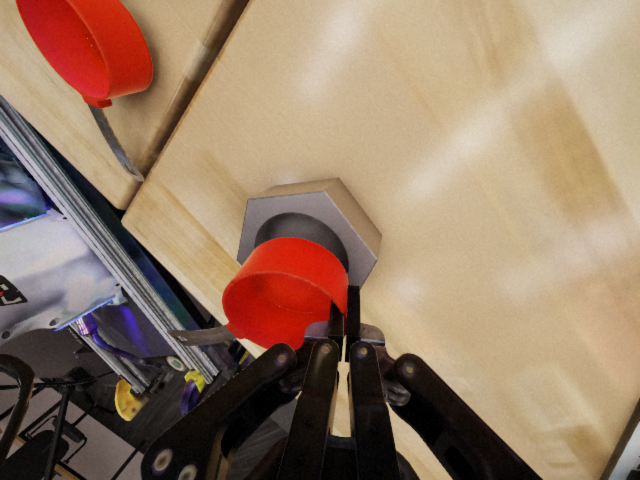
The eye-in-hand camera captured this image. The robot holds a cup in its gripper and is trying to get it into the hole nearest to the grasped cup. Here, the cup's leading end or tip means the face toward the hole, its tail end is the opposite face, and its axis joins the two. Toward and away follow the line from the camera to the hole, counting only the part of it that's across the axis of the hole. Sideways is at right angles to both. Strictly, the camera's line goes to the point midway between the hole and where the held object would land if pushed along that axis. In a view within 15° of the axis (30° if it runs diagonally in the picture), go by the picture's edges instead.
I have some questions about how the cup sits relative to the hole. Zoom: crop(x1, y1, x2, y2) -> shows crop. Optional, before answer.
crop(200, 180, 370, 350)
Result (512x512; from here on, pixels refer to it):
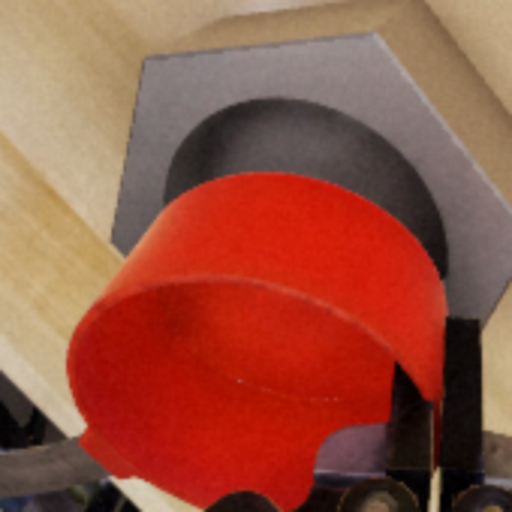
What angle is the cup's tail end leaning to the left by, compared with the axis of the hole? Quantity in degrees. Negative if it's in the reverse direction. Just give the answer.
-11
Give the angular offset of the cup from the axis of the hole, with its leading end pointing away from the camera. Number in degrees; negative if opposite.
-3
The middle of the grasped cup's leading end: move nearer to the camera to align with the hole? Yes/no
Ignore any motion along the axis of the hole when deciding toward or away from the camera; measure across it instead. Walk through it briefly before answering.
Leading end at [293, 294], hole at [298, 241]
Gap along the axis ≈ 11.0 mm
Pushed straight in, it lands at [310, 269]
Its miss has a component of 15.5 px further from the camera
Scale that way ≈ 3.26 px/mm
Offset = 15.5 / 3.26 = 4.8 mm
Final answer: yes
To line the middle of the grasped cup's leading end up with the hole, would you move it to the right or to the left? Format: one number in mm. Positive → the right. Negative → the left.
-6.2
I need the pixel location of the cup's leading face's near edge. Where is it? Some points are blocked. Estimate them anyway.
[367, 194]
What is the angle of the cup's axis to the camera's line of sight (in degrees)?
46°
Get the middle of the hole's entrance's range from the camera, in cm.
17.2 cm
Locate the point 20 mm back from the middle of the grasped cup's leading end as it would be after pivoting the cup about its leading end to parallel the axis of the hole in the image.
[257, 349]
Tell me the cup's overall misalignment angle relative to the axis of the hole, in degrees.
11°
